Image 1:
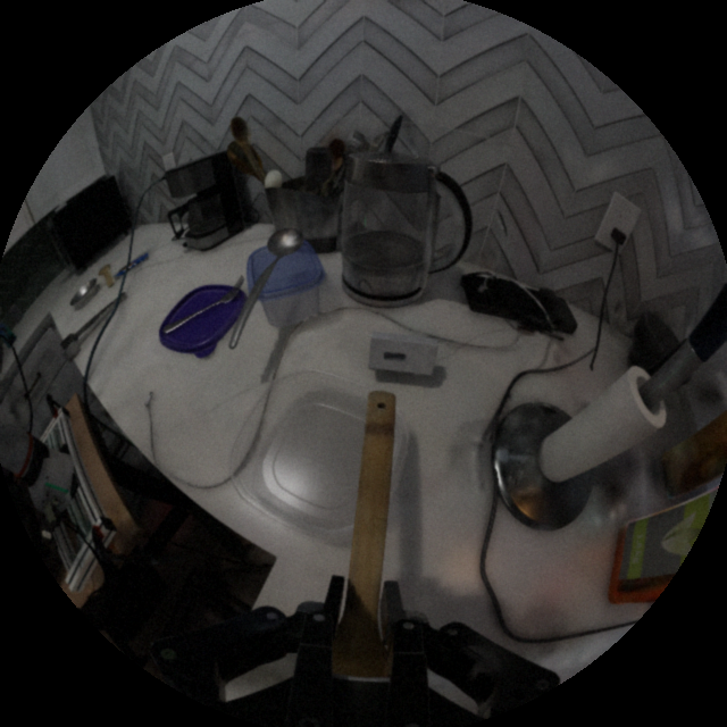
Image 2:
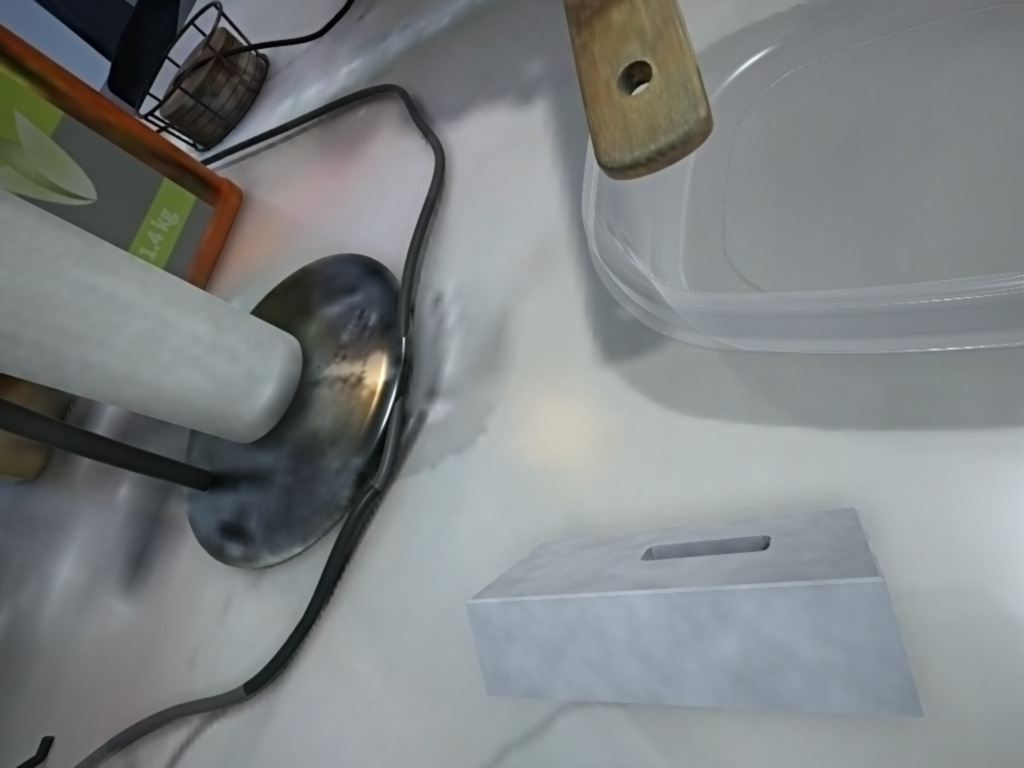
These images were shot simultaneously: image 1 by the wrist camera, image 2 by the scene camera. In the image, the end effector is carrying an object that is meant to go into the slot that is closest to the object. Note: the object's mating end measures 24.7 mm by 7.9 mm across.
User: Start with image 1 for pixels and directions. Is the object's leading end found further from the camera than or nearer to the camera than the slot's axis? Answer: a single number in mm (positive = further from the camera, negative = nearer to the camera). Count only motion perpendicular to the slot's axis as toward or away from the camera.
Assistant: -2.7
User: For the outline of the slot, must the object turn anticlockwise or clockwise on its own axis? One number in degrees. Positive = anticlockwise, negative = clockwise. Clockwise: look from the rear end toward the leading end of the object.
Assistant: 0
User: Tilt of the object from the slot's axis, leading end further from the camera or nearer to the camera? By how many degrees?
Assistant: nearer, 12 degrees
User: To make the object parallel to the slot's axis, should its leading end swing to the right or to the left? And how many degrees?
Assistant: 0 degrees
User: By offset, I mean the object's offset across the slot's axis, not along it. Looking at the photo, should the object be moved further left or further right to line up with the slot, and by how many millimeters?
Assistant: Further right, 11.9 mm
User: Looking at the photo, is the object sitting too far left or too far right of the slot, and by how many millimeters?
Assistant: Too far left, 11.9 mm
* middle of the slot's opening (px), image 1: (394, 357)
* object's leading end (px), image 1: (382, 393)
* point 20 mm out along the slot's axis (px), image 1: (395, 364)
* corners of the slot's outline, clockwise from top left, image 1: (384, 351), (406, 354), (405, 362), (383, 359)
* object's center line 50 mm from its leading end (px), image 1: (378, 438)
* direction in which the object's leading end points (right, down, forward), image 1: [0.11, -0.64, 0.76]
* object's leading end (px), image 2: (659, 163)
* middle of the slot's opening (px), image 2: (703, 548)
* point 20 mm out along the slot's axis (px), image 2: (679, 458)
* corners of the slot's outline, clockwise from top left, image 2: (649, 546), (771, 534), (768, 550), (638, 561)
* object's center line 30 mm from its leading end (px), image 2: (630, 50)
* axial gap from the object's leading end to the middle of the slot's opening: 82.1 mm
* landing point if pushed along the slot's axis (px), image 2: (762, 545)
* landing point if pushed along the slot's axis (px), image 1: (385, 354)
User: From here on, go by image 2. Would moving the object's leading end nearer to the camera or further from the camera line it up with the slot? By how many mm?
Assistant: further, 3.7 mm
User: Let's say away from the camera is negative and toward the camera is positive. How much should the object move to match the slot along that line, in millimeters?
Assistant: -3.7 mm
